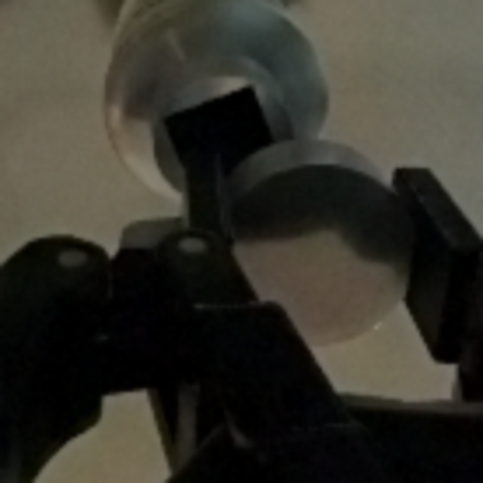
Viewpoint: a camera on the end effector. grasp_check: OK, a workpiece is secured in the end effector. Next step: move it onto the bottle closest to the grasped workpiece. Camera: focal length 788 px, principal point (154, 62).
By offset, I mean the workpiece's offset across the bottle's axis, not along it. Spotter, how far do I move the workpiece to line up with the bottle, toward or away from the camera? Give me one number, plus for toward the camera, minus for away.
+16.5 mm
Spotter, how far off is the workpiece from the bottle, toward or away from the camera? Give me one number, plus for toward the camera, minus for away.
-16.5 mm
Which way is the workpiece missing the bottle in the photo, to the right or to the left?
It's missing it to the right.
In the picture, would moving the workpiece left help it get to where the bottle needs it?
Yes
